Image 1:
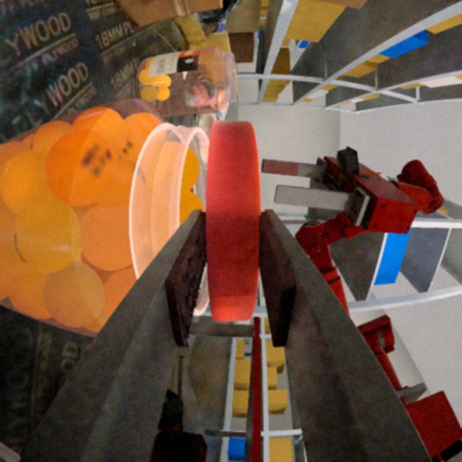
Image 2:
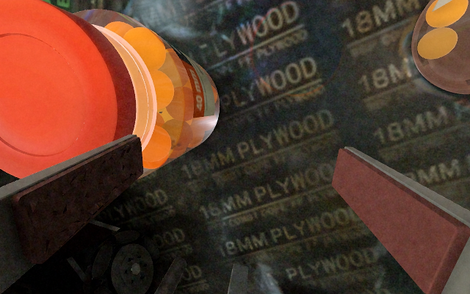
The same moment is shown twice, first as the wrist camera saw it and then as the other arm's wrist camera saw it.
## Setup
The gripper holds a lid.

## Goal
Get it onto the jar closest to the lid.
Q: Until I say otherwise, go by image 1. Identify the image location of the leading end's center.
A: (216, 220)

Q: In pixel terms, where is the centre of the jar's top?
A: (205, 221)

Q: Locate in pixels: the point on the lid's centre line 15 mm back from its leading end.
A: (239, 220)

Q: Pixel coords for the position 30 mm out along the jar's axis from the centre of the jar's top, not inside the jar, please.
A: (250, 221)

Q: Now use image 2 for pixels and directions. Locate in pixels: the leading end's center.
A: (57, 99)

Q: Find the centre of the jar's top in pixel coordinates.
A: (68, 101)

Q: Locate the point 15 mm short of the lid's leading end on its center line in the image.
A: (37, 99)

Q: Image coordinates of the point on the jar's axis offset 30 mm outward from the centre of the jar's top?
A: (26, 99)

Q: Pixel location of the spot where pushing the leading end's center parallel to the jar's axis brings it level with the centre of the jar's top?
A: (66, 99)

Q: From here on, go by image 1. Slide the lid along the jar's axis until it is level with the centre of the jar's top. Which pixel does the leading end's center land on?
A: (204, 220)

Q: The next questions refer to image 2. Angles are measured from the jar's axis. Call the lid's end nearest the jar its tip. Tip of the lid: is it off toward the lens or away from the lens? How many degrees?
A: Away from the lens, 4°

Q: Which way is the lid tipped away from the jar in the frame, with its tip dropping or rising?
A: rising

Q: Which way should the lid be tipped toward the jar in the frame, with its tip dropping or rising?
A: dropping

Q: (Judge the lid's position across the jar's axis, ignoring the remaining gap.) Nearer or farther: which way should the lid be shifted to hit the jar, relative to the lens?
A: Nearer

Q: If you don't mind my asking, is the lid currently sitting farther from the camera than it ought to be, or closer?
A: farther
